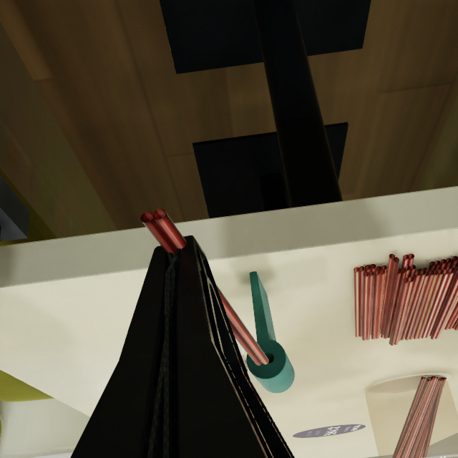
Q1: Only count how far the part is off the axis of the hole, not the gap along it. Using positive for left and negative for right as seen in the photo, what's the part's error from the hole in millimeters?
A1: -3 mm

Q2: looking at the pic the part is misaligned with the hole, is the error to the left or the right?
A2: to the right

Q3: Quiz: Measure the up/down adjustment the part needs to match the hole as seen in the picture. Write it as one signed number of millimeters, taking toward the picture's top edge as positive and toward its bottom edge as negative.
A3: +9 mm
